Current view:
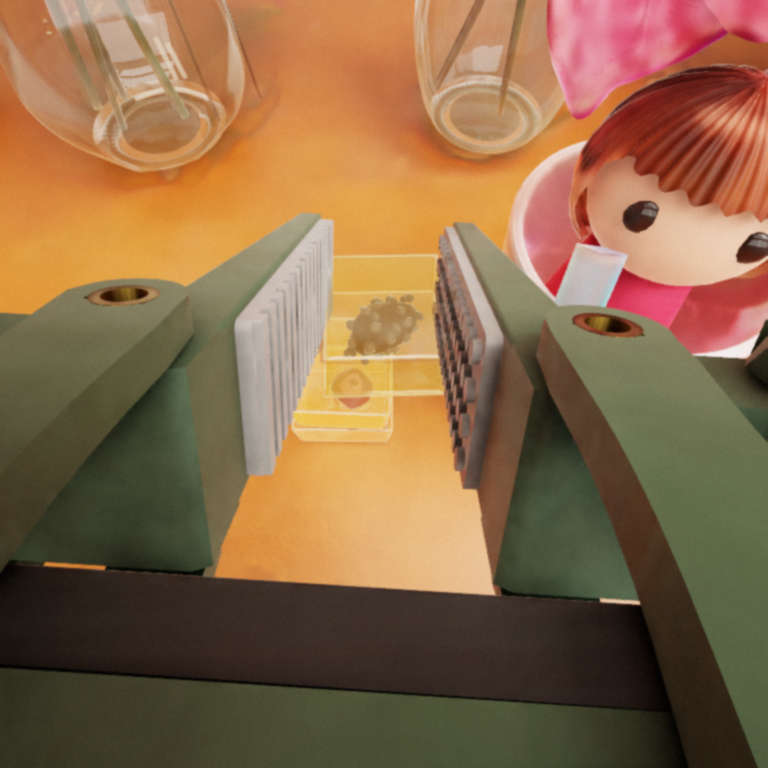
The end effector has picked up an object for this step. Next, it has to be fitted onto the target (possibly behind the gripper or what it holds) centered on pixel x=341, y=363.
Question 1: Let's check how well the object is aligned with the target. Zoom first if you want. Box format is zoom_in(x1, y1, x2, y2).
zoom_in(260, 280, 570, 590)
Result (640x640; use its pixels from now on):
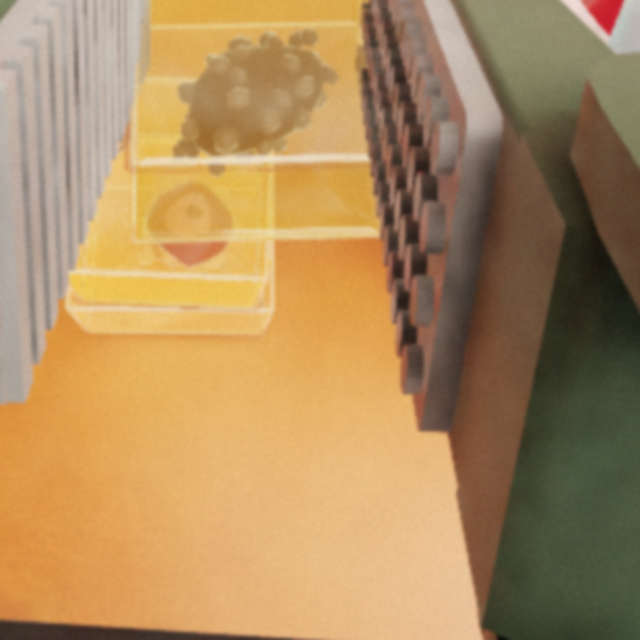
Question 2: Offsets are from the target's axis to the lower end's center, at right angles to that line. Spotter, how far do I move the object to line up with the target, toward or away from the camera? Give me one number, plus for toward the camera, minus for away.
-5.1 mm
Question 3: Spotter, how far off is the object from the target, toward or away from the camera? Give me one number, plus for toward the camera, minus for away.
+5.1 mm
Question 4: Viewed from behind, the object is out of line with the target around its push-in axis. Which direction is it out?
Counterclockwise
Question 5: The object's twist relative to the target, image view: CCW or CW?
CCW
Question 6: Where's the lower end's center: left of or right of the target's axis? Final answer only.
Right
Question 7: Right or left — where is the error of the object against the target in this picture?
Right
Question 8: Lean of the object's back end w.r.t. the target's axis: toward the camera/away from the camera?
Away
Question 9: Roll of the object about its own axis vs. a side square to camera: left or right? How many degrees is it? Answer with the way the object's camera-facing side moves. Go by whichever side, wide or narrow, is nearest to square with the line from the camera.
4° right
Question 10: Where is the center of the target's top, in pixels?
x=169, y=172
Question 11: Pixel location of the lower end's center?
x=253, y=127
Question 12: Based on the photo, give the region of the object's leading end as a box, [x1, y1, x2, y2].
[130, 22, 385, 245]
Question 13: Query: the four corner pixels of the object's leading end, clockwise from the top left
x=134, y=27, x=361, y=22, x=385, y=238, x=130, y=245
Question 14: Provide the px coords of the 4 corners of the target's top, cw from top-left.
x=76, y=71, x=276, y=80, x=270, y=282, x=51, y=273
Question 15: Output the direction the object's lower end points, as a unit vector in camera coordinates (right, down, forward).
[-0.02, 0.48, 0.88]
